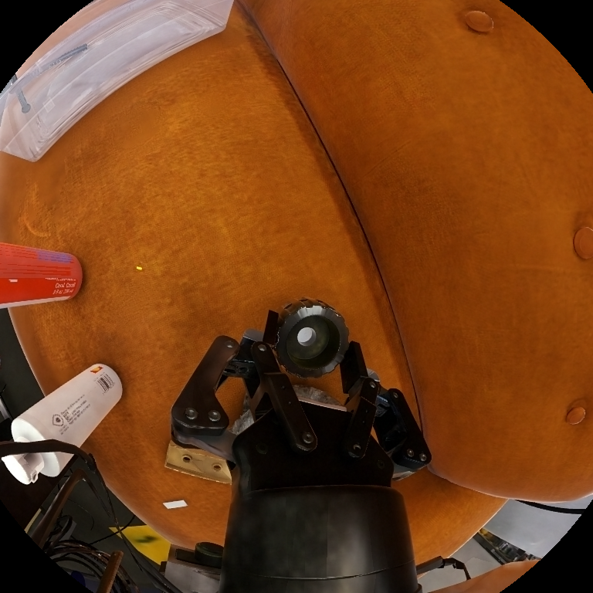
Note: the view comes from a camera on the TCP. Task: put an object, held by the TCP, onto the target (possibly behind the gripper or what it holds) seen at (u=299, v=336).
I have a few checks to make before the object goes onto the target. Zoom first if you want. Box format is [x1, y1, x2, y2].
[250, 290, 360, 400]
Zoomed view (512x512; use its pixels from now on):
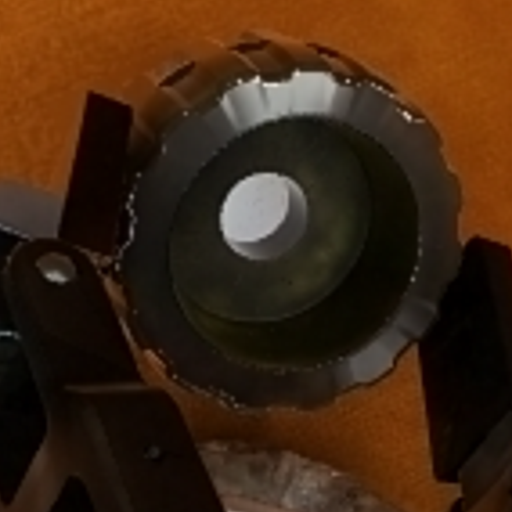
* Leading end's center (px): (246, 199)
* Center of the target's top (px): (229, 215)

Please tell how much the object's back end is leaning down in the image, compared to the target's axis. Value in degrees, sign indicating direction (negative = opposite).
2
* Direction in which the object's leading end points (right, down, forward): [-0.23, -0.10, 0.97]
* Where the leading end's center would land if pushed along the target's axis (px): (236, 190)

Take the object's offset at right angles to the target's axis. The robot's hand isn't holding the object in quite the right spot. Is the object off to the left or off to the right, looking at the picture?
It's off to the right.

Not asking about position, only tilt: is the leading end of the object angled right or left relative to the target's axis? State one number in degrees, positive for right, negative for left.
-1
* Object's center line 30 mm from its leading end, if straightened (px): (290, 239)
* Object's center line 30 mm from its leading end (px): (295, 245)
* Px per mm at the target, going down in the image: 5.2

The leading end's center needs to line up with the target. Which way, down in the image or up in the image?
Down

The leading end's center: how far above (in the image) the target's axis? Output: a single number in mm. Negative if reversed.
5
